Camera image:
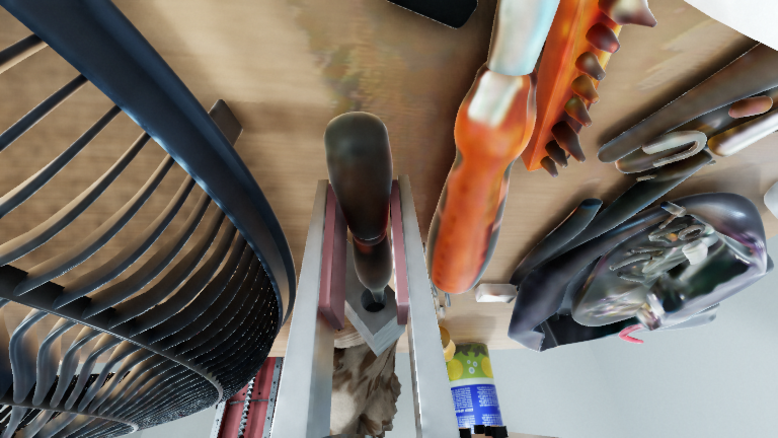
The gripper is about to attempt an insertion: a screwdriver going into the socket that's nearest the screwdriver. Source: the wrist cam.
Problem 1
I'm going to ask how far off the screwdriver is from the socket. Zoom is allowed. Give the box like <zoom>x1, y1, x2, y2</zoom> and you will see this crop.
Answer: <zoom>330, 230, 440, 340</zoom>
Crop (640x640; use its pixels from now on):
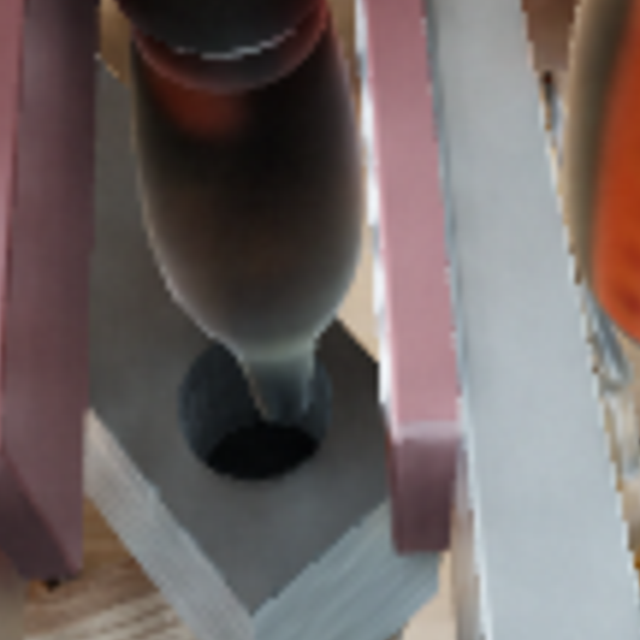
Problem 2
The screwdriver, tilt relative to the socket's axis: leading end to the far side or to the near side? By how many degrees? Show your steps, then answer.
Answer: If it were straight, the screwdriver would be seen about 22° from end-on
It's seen about 26° from end-on
Its rear end leans 26 - 22 = 4° to the far side, so its leading end points to the near side
So: 4° to the near side
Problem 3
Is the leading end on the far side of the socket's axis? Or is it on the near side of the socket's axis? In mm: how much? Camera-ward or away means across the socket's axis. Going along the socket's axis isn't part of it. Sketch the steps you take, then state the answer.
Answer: Leading end at (283, 405), socket at (255, 403)
Gap along the axis ≈ 0.1 mm
Pushed straight in, it lands at (283, 405)
Its miss has a component of 6.0 px to the near side
Scale that way ≈ 10.51 px/mm
Offset = 6.0 / 10.51 = 0.6 mm
So: 0.6 mm to the near side
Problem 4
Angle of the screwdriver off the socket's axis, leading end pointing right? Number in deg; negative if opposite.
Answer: 1
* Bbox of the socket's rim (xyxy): [177, 330, 333, 481]
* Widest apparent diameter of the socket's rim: 158 px
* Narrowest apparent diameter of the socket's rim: 149 px
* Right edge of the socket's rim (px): (333, 392)
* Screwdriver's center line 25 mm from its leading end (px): (264, 264)
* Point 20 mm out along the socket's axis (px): (242, 307)
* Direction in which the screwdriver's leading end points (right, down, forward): [0.03, 0.66, 0.75]
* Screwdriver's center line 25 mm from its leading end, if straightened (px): (270, 281)
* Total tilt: 4°
